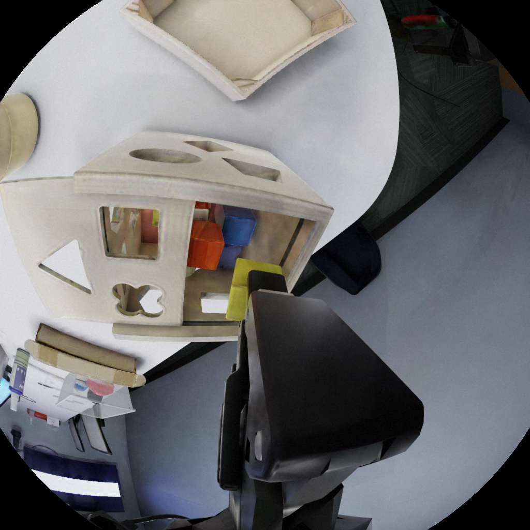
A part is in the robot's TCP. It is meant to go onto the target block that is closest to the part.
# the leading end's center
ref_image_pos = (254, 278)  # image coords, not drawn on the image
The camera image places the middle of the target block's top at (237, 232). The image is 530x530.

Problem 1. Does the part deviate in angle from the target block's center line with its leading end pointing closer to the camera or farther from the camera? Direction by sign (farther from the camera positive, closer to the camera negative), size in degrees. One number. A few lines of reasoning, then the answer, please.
Leading end at (254, 278)
10 mm back along its center line: (254, 288)
If it were straight, that would be at (258, 289)
The difference has a component of 1.8 px closer to the camera
At about 0.95 px/mm, that's 1.8 / 0.95 = 1.9 mm
Its rear end leans asin(1.9 / 10) = 11° that way, so its leading end points farther from the camera
Answer: 11
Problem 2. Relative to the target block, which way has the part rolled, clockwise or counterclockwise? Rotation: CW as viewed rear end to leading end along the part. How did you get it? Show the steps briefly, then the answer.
Across its leading end, its midline runs from (233, 274) to (275, 282)
Matched to the target block, that would run from (233, 273) to (275, 284)
So it's rolled about 5° counterclockwise
Answer: counterclockwise
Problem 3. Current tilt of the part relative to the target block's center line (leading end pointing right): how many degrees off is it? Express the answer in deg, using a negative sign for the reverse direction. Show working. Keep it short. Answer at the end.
Leading end at (254, 278)
10 mm back along its center line: (254, 288)
If it were straight, that would be at (258, 289)
The difference has a component of 3.6 px left
At about 1.51 px/mm, that's 3.6 / 1.51 = 2.4 mm
Its rear end leans asin(2.4 / 10) = 14° that way, so its leading end points right
Answer: 14
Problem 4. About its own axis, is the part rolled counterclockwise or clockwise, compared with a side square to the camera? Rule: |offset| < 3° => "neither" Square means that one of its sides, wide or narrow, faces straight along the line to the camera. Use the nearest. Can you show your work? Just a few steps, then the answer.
Across its leading end, its midline runs from (233, 274) to (275, 282)
Square to the camera, that would run from (233, 277) to (276, 280)
So it's rolled about 9° clockwise
Answer: clockwise
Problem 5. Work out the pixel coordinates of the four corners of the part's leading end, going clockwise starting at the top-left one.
(237, 256), (281, 265), (270, 297), (230, 290)
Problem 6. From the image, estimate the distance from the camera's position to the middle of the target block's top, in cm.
19.4 cm
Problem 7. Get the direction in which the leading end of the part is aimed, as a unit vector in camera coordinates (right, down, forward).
[0.00, -0.58, 0.81]
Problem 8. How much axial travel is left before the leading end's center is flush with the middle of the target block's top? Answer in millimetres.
59.7 mm
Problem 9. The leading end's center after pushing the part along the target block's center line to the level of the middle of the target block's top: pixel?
(239, 231)
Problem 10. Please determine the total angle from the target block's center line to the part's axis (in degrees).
18°
